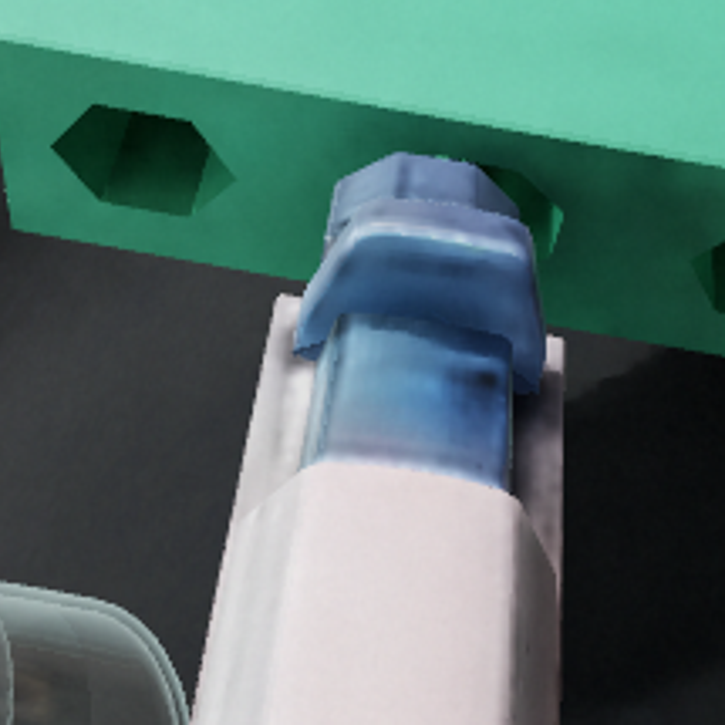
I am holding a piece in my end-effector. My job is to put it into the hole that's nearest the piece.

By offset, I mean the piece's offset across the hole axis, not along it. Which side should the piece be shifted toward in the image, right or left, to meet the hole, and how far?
Right, 3.7 mm
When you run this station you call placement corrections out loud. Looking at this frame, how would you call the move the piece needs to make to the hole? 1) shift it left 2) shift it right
2
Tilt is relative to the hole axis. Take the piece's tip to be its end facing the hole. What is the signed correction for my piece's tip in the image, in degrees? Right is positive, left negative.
1.8°
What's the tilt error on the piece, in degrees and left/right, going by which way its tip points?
1.8° left
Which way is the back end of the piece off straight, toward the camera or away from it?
Toward the camera, by 6.5°.
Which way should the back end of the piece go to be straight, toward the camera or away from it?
Away from the camera, by 6.5°.
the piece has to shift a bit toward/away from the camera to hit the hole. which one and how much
away, 6.4 mm
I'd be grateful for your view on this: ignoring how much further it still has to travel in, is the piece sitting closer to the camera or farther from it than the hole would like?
closer
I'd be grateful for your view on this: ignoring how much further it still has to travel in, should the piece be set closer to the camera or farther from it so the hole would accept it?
farther
